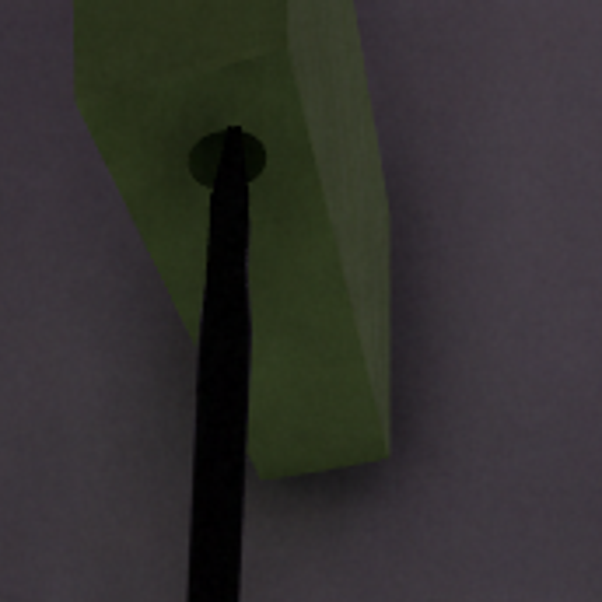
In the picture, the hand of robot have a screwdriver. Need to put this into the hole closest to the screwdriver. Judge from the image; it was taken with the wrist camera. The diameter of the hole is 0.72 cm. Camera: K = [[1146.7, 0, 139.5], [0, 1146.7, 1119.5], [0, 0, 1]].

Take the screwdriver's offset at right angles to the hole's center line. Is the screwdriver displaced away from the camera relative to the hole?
No
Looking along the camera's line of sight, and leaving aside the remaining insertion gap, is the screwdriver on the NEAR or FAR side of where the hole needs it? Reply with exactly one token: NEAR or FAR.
NEAR
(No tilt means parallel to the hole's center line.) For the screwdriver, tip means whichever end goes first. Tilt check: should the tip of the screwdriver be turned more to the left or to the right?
left
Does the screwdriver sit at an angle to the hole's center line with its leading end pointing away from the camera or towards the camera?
Away
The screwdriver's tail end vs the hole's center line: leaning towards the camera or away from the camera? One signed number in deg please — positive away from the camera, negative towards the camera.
-1.7
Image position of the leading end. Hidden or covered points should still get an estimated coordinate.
(234, 131)
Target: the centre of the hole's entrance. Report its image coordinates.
(227, 160)
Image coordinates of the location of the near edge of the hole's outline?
(226, 129)
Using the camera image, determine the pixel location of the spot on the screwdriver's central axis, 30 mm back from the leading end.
(217, 496)
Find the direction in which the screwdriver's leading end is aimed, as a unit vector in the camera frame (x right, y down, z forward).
[0.04, -1.00, -0.05]
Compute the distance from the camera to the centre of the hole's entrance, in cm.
13.5 cm
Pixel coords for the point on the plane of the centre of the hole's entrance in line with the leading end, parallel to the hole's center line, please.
(234, 99)
